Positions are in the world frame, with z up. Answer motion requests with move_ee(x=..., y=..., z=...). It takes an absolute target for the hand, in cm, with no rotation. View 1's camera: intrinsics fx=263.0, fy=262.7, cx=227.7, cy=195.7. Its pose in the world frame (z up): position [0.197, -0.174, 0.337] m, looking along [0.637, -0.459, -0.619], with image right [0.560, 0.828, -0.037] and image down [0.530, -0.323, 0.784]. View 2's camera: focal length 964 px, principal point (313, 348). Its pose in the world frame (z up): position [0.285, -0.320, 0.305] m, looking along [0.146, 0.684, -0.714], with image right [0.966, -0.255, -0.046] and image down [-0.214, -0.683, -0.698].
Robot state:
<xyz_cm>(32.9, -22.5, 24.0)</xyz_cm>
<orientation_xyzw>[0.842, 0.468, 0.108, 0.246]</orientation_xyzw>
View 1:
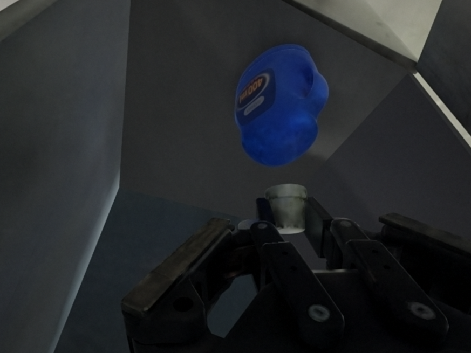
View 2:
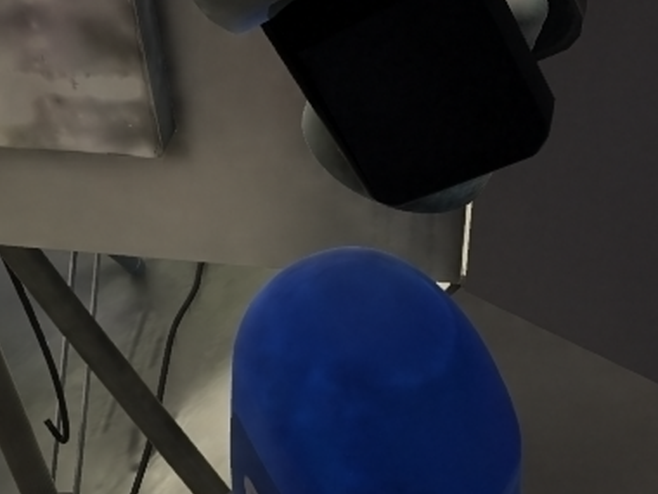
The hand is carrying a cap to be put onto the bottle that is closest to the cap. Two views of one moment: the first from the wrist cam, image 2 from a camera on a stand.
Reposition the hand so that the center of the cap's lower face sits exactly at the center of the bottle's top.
move_ee(x=32.5, y=-22.1, z=21.3)

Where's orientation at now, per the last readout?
[0.842, 0.468, 0.108, 0.246]

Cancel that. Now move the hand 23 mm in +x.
move_ee(x=35.2, y=-22.5, z=24.0)
